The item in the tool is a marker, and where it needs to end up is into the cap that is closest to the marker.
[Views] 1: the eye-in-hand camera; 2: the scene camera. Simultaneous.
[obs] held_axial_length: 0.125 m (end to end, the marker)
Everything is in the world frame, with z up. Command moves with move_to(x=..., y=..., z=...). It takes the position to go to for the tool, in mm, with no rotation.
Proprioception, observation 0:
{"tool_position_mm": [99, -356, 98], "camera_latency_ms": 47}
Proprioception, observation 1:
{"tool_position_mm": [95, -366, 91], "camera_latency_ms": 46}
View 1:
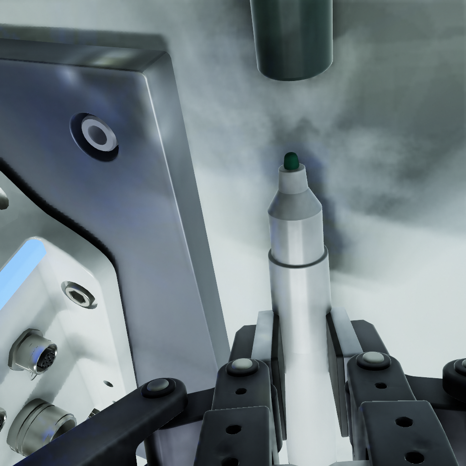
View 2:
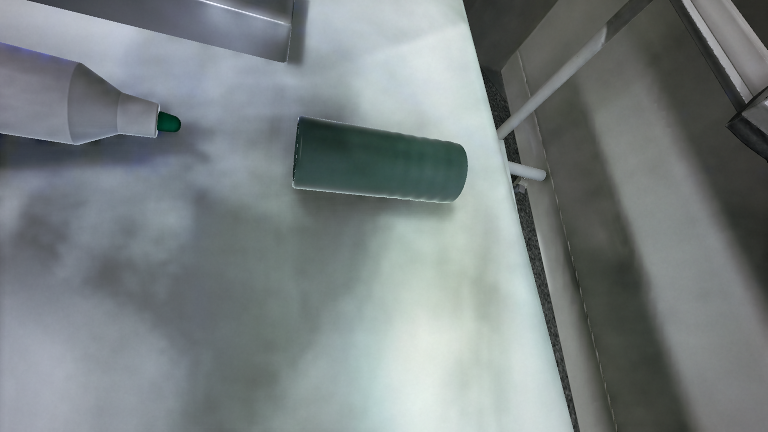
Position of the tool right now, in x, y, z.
[95, -366, 91]
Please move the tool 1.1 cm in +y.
move_to(x=95, y=-355, z=91)
